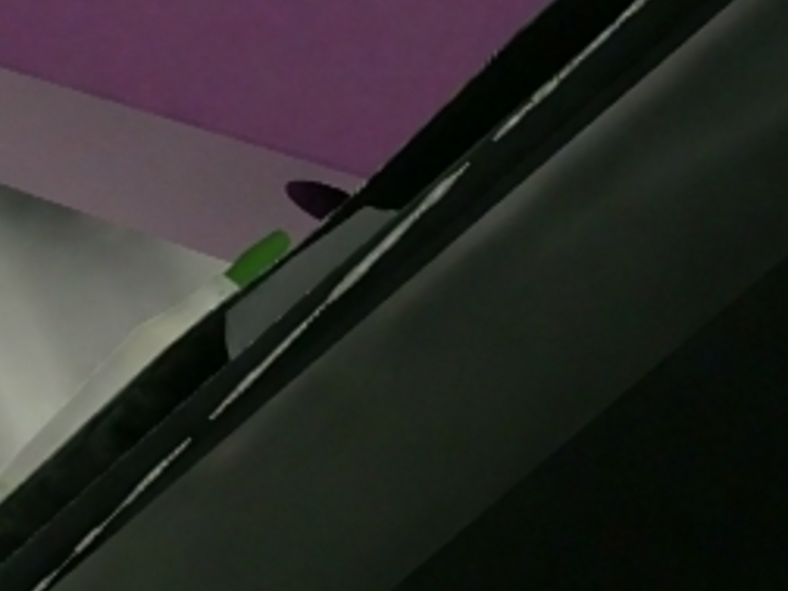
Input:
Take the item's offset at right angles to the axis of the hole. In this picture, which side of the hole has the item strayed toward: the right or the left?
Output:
It has strayed toward the left.
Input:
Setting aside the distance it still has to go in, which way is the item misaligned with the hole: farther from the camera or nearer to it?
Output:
Nearer
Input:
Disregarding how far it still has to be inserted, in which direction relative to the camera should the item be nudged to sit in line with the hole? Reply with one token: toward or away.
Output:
away
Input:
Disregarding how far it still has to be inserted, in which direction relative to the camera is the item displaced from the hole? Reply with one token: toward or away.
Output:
toward
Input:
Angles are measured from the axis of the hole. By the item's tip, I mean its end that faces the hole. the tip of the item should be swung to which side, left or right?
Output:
left
